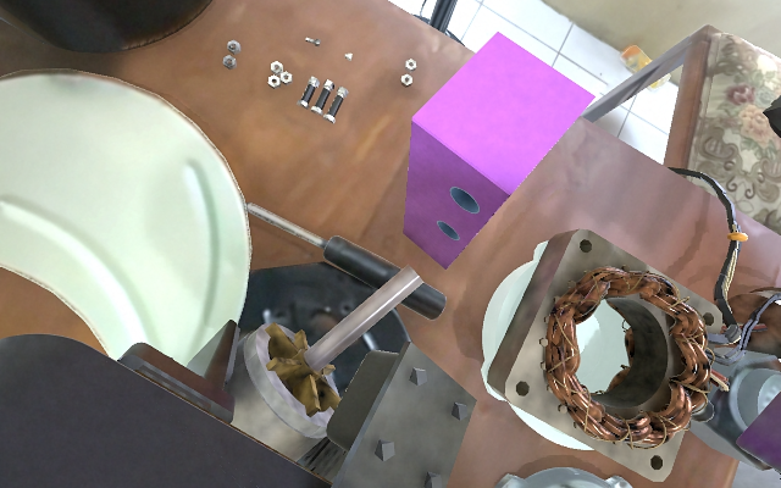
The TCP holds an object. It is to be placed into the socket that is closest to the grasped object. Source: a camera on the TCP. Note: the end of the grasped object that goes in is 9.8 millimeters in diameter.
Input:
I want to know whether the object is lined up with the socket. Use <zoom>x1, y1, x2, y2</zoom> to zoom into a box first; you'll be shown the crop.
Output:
<zoom>330, 220, 490, 380</zoom>
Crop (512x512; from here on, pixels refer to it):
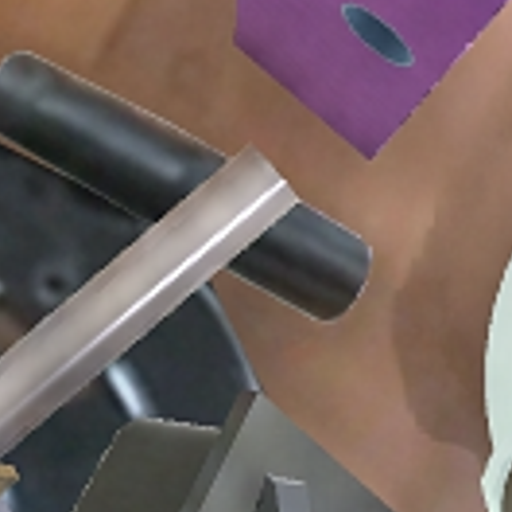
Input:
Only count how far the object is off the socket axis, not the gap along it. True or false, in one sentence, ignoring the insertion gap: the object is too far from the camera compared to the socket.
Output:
False, it is not too far from the camera.
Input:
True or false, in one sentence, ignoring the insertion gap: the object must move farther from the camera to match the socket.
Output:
True, it must move farther from the camera.
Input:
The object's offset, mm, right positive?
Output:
1.8 mm
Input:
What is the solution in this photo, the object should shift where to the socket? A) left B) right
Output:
A
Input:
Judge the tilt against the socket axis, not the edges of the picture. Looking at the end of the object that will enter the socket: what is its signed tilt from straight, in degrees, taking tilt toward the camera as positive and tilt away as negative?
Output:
8°
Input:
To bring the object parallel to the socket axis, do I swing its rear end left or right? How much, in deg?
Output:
right, 8°
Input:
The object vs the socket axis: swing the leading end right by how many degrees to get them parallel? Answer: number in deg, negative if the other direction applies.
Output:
-8
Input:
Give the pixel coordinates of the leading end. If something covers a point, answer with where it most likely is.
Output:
(275, 171)
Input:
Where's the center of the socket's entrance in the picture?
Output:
(377, 35)
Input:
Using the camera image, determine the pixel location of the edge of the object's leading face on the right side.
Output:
(300, 200)
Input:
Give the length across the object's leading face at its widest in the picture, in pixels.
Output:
76 px
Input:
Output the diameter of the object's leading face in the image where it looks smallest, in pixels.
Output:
1 px
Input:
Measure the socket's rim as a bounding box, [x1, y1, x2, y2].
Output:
[344, 5, 410, 64]
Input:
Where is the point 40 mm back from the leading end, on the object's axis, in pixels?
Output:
(44, 369)
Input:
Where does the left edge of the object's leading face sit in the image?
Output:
(250, 142)
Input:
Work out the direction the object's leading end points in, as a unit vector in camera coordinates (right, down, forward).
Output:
[0.76, -0.65, 0.01]
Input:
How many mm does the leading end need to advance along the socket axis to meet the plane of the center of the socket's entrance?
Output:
24.8 mm
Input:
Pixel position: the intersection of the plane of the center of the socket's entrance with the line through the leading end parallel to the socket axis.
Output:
(394, 35)
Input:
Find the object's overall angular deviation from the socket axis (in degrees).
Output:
12°
